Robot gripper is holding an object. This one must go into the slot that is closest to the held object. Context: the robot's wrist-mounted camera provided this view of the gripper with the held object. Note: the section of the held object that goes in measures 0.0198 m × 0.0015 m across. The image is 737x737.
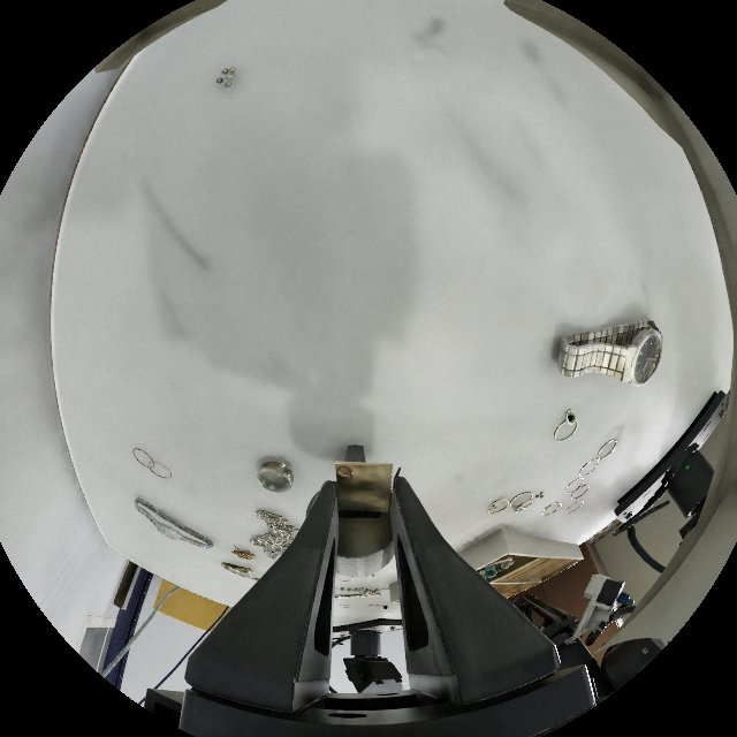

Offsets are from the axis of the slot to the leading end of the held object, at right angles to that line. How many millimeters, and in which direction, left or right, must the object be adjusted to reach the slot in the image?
4 mm, left
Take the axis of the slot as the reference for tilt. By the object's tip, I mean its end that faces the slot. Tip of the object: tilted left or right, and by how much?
Right by 3°
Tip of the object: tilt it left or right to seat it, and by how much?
Left by 3°
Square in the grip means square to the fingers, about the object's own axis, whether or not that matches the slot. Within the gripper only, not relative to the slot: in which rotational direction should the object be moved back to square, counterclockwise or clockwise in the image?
Counterclockwise
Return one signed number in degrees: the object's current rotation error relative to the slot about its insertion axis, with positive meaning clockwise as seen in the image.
5
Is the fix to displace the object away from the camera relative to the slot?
No
